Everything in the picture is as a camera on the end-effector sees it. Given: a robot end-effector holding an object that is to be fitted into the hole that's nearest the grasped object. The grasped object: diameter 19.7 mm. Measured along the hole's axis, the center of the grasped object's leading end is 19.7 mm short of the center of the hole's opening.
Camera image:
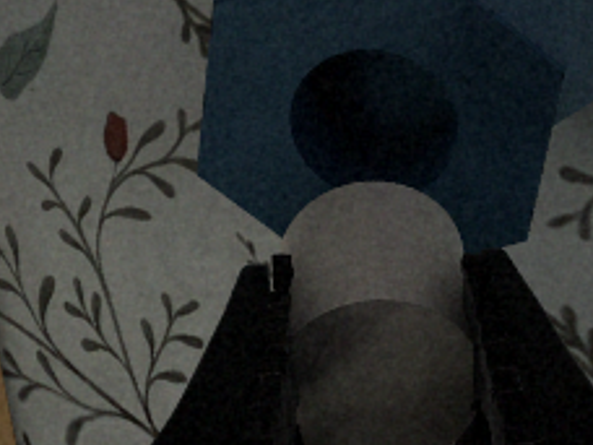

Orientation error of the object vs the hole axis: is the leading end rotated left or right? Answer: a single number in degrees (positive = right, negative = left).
-10

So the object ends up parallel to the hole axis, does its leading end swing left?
No

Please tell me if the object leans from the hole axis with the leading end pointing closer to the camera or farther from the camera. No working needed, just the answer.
Farther

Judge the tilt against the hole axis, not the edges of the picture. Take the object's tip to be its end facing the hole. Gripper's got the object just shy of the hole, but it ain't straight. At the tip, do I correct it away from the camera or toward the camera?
Toward

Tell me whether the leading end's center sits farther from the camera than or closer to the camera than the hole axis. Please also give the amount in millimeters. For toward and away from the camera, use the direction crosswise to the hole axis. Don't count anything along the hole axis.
Farther, 4 mm

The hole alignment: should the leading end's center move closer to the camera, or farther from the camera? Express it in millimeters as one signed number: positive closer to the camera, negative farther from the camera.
4

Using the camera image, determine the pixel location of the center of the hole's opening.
(373, 126)

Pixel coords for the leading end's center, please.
(371, 260)

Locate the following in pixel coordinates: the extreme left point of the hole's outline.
(291, 102)

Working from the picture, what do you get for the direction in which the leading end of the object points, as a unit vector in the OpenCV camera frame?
[-0.07, -0.35, 0.94]

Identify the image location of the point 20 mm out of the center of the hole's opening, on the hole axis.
(343, 219)

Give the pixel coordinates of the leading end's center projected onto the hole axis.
(344, 217)

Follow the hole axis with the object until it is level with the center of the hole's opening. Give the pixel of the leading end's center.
(397, 164)
